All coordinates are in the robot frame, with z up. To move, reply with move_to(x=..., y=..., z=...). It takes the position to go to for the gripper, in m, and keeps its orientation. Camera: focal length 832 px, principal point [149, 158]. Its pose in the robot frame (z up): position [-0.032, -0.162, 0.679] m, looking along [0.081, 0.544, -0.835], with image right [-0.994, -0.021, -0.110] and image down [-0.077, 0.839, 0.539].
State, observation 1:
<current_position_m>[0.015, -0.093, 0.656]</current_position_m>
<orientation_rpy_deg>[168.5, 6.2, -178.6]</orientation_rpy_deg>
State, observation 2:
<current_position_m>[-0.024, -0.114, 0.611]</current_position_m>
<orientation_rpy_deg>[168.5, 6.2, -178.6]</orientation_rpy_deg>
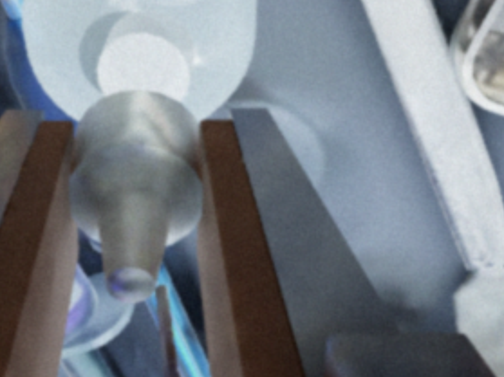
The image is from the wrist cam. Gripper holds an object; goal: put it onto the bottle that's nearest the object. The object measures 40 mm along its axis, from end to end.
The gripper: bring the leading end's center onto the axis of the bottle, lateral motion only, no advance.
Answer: move_to(x=-0.024, y=-0.119, z=0.611)
